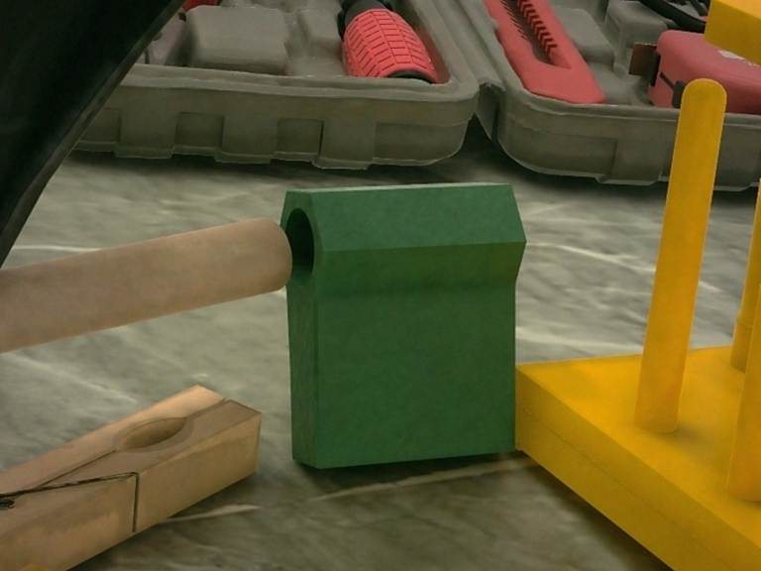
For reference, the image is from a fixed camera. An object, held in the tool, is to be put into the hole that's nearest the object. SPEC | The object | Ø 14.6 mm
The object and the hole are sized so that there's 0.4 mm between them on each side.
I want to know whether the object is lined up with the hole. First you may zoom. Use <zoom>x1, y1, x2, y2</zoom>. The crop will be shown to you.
<zoom>0, 10, 380, 390</zoom>
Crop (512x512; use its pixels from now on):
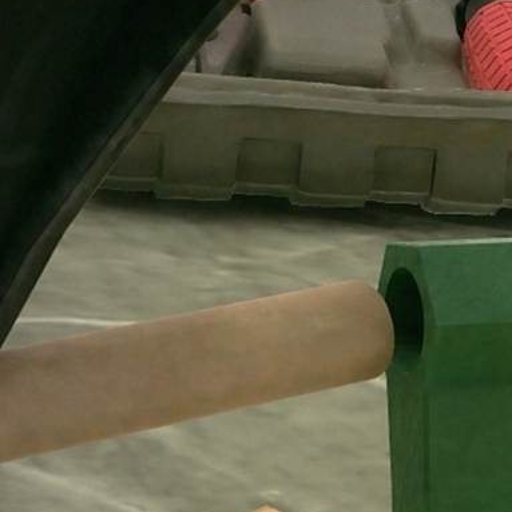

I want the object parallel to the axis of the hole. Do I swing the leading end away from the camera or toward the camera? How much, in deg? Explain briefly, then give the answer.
If it were straight, the object would be seen about 69° from end-on
It's seen about 52° from end-on
Its back end leans 69 - 52 = 17° toward the camera, so its leading end points away from the camera
=> 17 degrees toward

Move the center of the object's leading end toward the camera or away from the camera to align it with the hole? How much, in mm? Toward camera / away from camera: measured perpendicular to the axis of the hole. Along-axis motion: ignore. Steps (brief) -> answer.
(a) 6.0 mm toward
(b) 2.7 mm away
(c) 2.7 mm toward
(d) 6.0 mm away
Leading end at (362, 329), hole at (403, 320)
Gap along the axis ≈ 5.4 mm
Pushed straight in, it lands at (397, 327)
Its miss has a component of 7.0 px away from the camera
Scale that way ≈ 2.56 px/mm
Offset = 7.0 / 2.56 = 2.7 mm
=> c

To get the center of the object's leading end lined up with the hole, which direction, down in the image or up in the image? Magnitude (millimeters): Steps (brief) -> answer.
Leading end at (362, 329), hole at (403, 320)
Gap along the axis ≈ 5.4 mm
Pushed straight in, it lands at (397, 327)
Its miss has a component of 7.1 px down in the image
Scale that way ≈ 6.91 px/mm
Offset = 7.1 / 6.91 = 1.0 mm
=> 1.0 mm up

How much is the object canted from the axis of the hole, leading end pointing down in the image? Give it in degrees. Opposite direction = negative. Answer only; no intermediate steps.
-7
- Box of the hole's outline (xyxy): [384, 266, 424, 374]
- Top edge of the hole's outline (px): (401, 266)
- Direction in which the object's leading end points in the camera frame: [0.74, -0.17, 0.64]
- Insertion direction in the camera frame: [0.91, -0.05, 0.40]
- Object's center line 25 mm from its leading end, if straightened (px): (197, 337)
